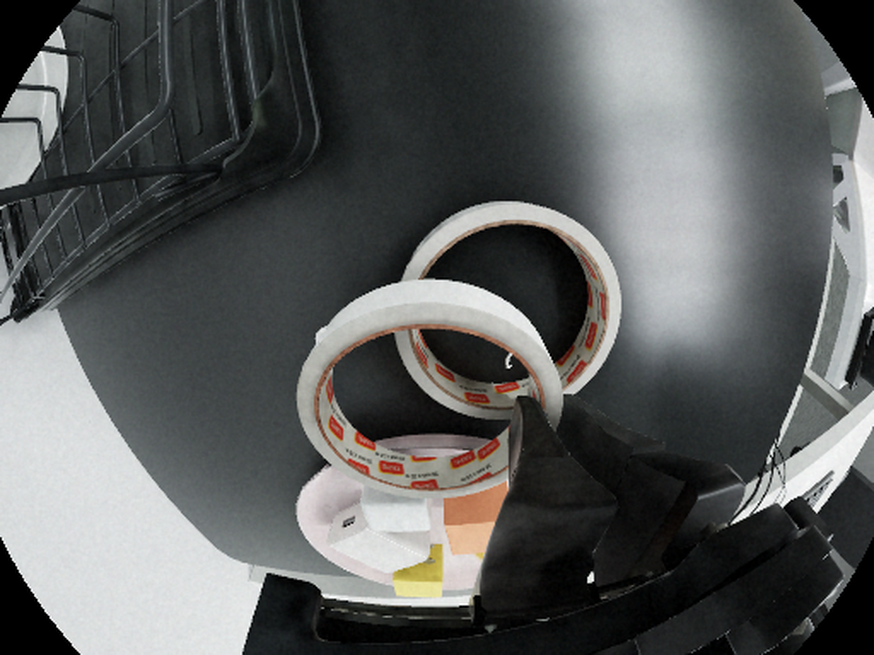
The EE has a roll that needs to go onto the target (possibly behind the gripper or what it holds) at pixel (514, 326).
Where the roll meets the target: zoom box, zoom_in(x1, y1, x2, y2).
zoom_in(170, 120, 680, 630)
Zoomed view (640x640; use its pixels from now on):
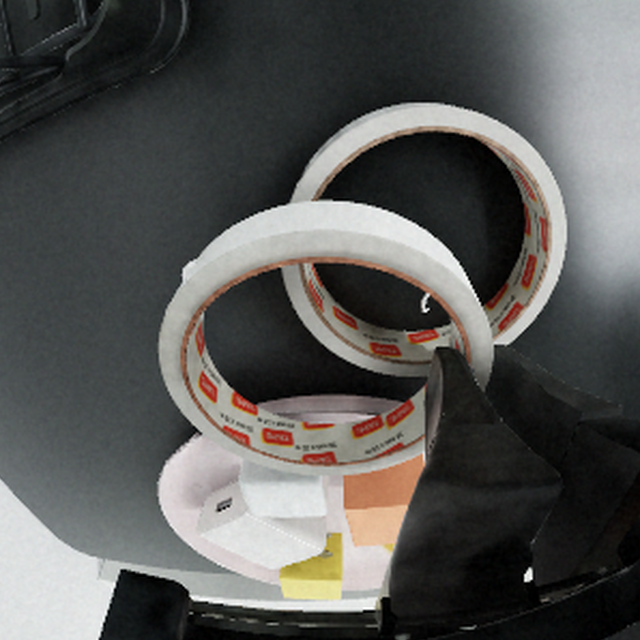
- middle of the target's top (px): [432, 259]
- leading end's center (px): [326, 344]
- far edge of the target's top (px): [441, 375]
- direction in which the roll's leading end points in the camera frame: [-0.01, -0.47, 0.88]
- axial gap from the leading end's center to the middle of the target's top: 9 mm
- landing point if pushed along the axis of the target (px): [327, 327]
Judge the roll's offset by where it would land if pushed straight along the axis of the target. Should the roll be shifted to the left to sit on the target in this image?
No
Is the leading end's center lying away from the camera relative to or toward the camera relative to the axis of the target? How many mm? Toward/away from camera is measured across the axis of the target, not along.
away, 18 mm
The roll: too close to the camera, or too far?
Too far
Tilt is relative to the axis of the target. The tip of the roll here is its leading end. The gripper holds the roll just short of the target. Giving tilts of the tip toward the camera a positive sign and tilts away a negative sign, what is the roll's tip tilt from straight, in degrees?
+4°
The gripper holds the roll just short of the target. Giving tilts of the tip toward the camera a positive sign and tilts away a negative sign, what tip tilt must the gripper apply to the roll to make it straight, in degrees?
-4°
